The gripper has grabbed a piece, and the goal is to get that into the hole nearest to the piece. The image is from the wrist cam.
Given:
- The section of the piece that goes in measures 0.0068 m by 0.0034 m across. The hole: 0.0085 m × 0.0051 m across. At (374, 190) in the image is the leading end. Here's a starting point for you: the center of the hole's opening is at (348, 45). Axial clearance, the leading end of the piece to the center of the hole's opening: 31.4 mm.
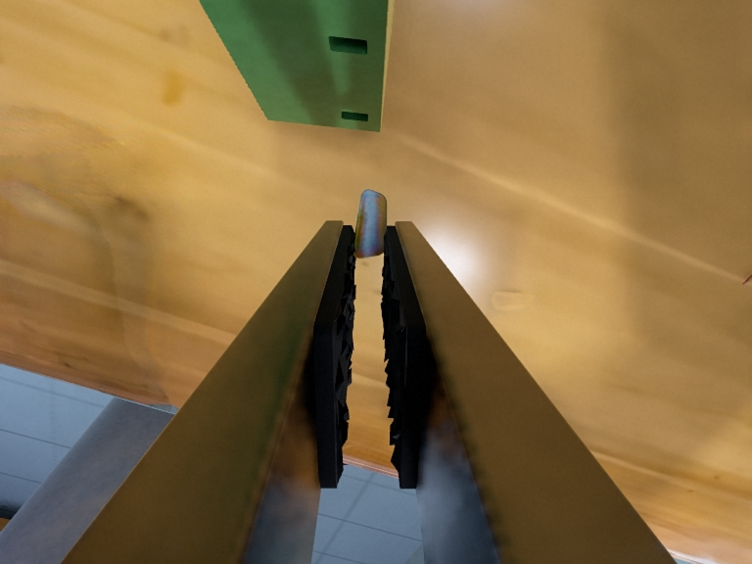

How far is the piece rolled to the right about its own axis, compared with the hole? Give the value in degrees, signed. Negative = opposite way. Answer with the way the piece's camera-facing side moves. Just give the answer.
8
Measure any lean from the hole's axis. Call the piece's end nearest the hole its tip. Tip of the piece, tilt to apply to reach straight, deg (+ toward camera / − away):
-7°
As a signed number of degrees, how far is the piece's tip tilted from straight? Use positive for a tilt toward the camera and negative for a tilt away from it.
+7°
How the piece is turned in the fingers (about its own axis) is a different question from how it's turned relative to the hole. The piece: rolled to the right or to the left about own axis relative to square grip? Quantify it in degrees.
Right, 7 degrees
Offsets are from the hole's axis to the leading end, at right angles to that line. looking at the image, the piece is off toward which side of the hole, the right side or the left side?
the right side
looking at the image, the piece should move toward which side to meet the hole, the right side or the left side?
the left side
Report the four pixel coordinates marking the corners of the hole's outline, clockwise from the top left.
(328, 35), (367, 40), (367, 54), (330, 50)
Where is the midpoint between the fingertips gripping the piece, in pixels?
(368, 271)
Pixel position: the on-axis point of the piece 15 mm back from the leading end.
(366, 258)
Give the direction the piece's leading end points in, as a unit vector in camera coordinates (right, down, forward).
[0.11, -0.99, -0.08]
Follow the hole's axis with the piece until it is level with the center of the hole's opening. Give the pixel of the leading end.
(388, 51)
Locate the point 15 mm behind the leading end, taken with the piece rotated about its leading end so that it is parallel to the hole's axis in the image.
(366, 257)
